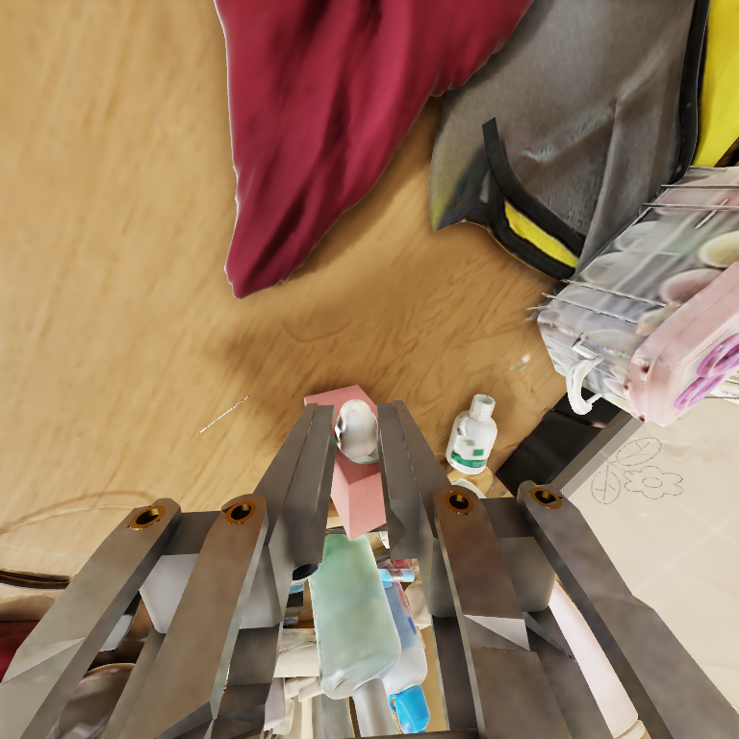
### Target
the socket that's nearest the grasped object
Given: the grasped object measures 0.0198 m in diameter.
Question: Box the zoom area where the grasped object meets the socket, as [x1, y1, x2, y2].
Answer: [280, 330, 420, 470]
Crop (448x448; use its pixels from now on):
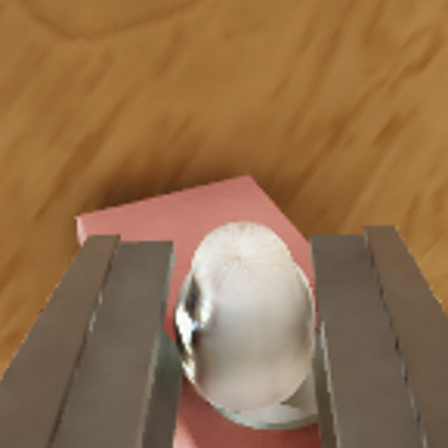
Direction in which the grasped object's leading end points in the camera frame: [-0.03, 0.57, 0.82]
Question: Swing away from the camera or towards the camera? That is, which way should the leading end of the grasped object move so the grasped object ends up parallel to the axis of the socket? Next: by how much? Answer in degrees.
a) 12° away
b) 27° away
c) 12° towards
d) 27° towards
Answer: d
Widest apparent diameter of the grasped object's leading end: 132 px
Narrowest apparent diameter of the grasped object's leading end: 125 px
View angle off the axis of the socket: 46°
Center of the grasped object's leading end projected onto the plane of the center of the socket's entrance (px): (247,370)
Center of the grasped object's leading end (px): (247,349)
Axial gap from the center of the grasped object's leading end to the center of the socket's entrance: 4 mm
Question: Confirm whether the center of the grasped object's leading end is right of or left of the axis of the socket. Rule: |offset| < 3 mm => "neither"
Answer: Left
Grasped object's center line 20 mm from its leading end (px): (246,293)
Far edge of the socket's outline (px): (275,322)
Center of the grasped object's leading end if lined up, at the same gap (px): (276,348)
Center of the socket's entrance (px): (276,369)
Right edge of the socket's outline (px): (345,369)
